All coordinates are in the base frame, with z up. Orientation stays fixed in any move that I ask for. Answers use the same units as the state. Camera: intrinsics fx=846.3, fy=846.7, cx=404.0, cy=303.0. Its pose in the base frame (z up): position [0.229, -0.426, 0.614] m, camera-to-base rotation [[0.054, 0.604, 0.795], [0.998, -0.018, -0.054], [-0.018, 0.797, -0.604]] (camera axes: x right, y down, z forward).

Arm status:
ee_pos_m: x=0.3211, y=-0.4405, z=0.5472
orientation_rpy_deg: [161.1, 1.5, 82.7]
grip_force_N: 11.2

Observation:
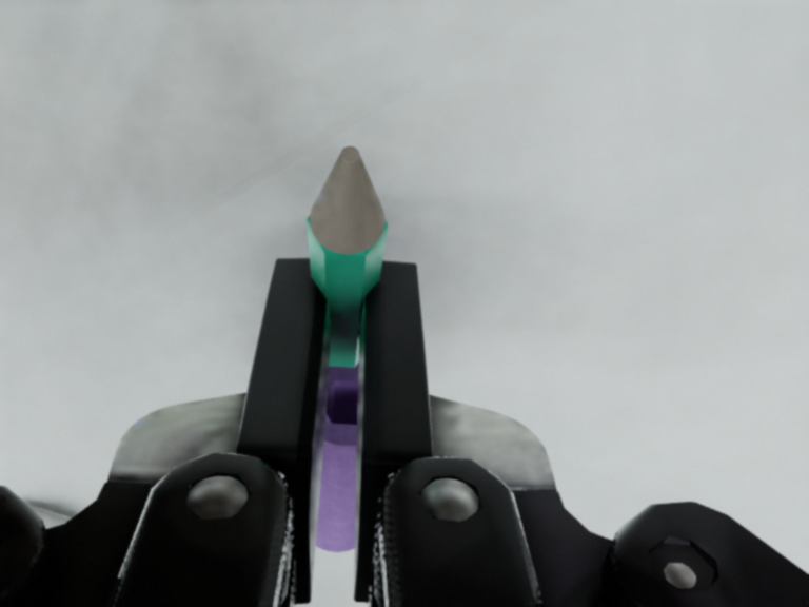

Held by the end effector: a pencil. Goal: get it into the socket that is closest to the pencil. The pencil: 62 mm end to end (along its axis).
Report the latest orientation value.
[161.1, 1.5, 82.7]

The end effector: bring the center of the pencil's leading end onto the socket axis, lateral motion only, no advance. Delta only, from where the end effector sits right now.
x=0.0002, y=0.0014, z=0.0041

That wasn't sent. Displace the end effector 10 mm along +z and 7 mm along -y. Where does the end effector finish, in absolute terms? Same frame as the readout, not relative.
x=0.3211, y=-0.4475, z=0.5572
